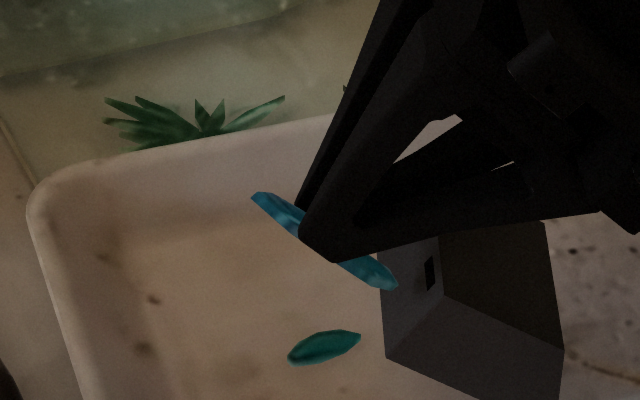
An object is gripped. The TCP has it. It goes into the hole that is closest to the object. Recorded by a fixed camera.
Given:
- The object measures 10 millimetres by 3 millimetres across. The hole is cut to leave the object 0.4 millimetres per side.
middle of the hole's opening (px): [429, 272]
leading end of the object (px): [394, 286]
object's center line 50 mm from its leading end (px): [256, 195]
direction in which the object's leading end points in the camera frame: [0.73, 0.49, 0.47]
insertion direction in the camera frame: [0.83, 0.39, 0.40]
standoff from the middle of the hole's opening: 6.3 mm
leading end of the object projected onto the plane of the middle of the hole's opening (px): [413, 294]
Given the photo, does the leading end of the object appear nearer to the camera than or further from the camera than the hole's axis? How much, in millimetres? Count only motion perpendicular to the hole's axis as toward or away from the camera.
further, 3.1 mm
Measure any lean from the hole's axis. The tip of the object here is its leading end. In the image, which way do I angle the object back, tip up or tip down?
Tip up
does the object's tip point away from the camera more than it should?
yes
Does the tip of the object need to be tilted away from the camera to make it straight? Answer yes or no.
no
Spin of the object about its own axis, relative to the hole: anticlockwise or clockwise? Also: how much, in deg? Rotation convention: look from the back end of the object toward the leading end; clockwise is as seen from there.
anticlockwise, 5 degrees
